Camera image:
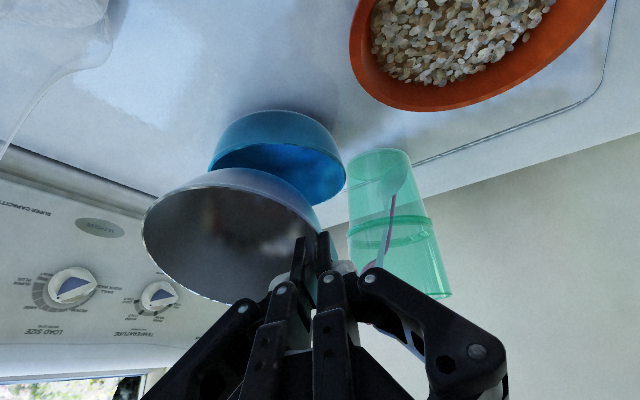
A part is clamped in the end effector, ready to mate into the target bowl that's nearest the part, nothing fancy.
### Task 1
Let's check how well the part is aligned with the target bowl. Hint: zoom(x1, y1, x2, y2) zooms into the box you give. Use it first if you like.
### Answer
zoom(80, 80, 380, 380)
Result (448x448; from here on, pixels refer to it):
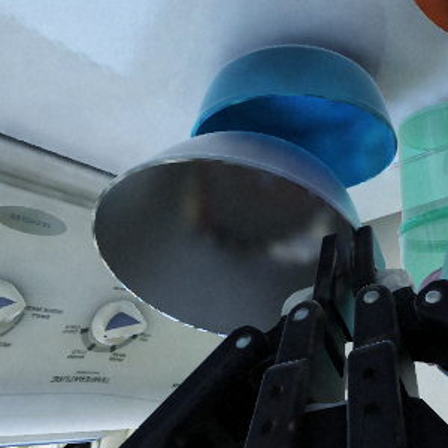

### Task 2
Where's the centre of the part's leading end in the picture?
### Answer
[263, 191]

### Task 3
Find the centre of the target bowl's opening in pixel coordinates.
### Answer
[296, 153]

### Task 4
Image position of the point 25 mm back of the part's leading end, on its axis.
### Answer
[249, 225]

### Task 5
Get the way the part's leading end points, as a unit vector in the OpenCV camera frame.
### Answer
[0.09, -0.62, 0.78]

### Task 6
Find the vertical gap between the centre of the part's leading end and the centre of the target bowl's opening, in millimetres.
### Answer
26.0

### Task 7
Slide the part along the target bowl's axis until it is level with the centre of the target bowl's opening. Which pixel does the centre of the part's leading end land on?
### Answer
[265, 148]

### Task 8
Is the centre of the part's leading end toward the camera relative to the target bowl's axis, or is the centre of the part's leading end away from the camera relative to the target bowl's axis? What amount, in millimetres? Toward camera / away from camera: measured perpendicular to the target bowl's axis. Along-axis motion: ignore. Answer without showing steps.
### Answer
3.7 mm toward

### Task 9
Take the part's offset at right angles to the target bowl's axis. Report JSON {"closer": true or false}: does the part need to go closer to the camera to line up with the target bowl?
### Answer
{"closer": false}

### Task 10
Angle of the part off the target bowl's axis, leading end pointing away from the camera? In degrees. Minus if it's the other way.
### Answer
23

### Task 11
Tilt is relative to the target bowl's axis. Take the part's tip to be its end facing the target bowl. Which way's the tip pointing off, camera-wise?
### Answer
Away from the camera.

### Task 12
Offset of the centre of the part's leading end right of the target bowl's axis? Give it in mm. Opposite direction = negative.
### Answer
-17.2

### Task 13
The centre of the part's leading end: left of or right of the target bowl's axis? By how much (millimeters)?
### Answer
17.2 mm left
